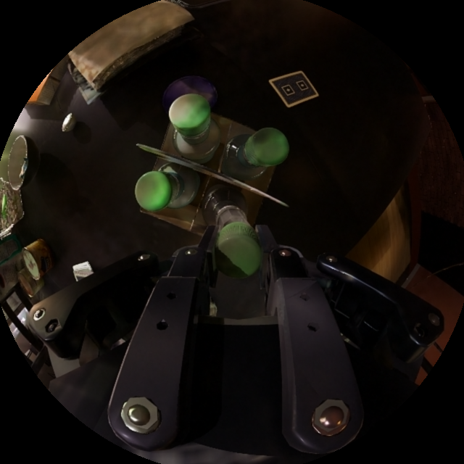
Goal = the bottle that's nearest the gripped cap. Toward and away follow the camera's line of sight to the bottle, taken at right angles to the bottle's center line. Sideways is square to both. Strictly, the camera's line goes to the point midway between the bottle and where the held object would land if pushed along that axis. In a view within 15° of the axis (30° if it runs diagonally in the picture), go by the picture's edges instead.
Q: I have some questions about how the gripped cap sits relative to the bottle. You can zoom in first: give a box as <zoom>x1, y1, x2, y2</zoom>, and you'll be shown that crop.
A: <zoom>190, 190, 290, 290</zoom>
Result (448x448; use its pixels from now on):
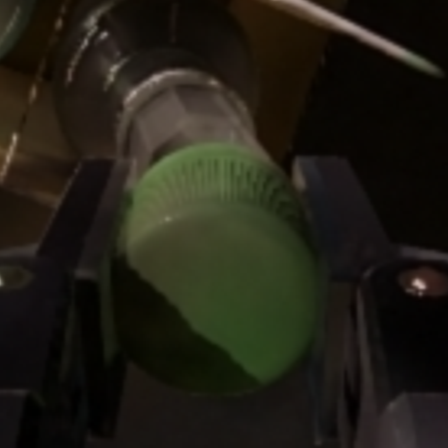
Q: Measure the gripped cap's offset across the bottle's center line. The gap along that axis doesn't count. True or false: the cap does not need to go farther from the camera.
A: True
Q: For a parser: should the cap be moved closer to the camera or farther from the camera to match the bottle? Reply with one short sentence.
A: It should be moved closer to the camera.
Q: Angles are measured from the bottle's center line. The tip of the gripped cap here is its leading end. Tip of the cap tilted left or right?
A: Right
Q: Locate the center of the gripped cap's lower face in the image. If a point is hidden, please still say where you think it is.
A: (215, 229)
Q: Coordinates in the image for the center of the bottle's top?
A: (204, 179)
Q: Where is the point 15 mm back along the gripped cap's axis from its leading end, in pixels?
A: (216, 278)
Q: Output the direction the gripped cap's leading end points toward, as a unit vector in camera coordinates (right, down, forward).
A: [0.03, -0.34, 0.94]
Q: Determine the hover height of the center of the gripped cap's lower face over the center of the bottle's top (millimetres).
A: 8.8
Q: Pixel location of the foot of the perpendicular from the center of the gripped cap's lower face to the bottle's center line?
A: (214, 200)
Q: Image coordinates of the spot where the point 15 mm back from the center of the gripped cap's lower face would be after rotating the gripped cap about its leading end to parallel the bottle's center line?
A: (237, 276)
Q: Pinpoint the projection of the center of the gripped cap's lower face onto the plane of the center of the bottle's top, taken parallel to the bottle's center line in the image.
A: (205, 206)
